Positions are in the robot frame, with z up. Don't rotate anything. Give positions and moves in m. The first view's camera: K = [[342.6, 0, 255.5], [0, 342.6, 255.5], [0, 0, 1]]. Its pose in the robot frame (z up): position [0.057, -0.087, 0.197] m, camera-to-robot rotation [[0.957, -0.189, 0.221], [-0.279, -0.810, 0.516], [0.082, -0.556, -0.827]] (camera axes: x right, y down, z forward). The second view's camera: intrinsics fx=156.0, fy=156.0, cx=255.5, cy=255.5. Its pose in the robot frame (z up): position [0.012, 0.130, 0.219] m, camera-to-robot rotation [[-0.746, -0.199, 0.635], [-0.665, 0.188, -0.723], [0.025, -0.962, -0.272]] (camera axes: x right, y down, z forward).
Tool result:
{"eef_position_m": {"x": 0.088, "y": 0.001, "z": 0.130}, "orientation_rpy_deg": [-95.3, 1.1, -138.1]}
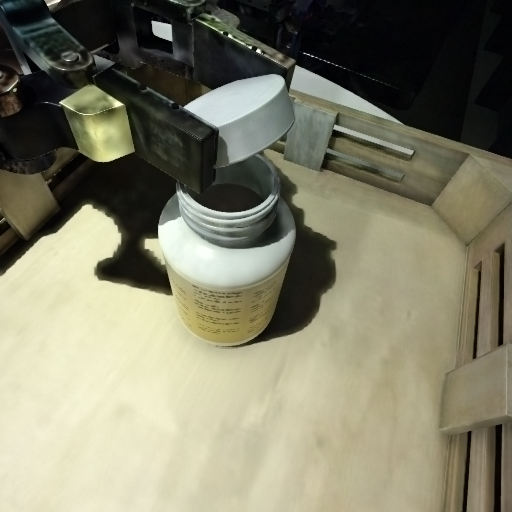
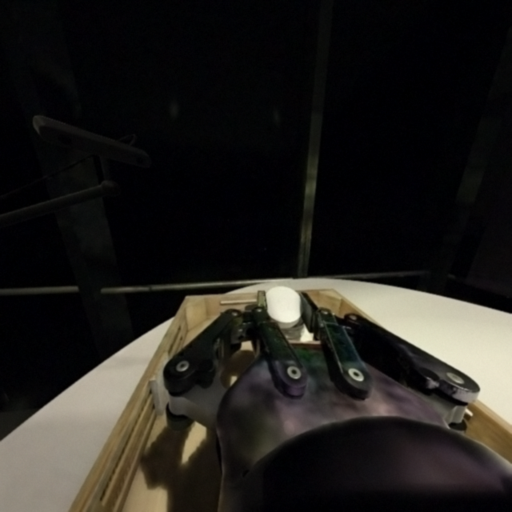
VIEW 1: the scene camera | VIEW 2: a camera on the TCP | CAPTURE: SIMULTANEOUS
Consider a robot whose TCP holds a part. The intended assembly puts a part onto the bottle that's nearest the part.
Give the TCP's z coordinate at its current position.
0.130 m

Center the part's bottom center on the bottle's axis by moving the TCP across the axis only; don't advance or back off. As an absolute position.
{"x": 0.084, "y": -0.007, "z": 0.130}
